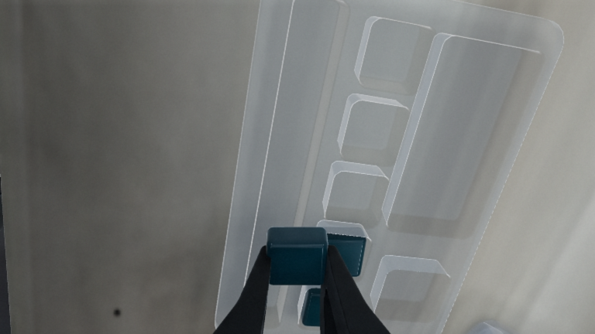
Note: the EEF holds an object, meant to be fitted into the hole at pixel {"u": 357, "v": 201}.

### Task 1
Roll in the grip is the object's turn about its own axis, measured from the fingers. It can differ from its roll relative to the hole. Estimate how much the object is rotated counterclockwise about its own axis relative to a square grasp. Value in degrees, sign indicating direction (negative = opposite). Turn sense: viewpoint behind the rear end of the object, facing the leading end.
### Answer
5
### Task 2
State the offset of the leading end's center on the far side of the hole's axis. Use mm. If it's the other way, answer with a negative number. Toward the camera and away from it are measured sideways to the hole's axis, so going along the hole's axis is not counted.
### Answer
1.6
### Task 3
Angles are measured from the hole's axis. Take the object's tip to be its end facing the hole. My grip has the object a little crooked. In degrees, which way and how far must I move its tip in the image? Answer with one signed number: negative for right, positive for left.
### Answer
6°
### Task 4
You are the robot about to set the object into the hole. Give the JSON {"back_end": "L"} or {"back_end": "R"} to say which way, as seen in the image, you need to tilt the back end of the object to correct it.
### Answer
{"back_end": "R"}
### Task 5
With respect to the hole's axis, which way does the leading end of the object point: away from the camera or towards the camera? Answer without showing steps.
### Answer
Towards
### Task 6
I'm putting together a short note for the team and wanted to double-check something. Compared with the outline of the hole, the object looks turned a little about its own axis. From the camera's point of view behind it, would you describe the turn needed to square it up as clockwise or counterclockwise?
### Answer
Clockwise
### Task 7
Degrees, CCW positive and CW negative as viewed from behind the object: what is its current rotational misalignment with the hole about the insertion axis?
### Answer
10°
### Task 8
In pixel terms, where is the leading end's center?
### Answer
(296, 246)
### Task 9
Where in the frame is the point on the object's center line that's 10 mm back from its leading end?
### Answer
(296, 266)
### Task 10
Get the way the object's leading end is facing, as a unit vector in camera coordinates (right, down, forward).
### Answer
[-0.02, -0.54, 0.84]
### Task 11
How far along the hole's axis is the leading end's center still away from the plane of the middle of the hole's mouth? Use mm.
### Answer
15.2 mm
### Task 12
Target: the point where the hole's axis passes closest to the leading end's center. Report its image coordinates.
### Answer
(366, 222)
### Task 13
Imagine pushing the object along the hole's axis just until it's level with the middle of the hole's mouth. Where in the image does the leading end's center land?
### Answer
(292, 223)
